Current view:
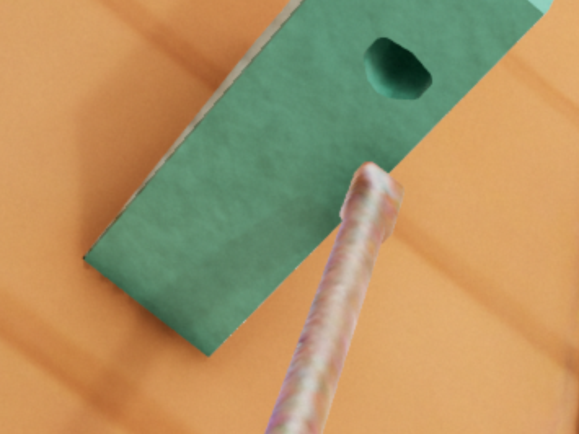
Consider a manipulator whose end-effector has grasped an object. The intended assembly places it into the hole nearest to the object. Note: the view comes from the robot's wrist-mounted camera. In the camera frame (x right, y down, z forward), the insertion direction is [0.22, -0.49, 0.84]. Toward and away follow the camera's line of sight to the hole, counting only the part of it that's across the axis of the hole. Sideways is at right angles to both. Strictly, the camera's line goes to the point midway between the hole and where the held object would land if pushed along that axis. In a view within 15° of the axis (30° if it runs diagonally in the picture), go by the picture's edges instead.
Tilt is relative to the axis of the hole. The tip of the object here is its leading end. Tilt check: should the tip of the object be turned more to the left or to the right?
right
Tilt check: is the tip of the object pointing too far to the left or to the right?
left
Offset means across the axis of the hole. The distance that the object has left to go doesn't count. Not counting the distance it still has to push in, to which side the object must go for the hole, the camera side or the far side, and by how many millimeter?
To the camera side, 9 mm.
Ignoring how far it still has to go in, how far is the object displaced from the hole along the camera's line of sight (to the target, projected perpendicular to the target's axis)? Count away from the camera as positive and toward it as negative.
+9 mm
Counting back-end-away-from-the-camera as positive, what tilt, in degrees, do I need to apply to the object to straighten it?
8 degrees
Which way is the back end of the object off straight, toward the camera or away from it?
Toward the camera, by 8°.
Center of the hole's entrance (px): [394, 72]
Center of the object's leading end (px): [380, 180]
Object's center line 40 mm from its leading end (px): [307, 399]
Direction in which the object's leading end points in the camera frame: [0.09, -0.42, 0.90]
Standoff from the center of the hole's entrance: 4 mm
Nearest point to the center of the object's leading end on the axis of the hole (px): [384, 89]
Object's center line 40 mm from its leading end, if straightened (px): [241, 431]
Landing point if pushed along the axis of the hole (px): [390, 162]
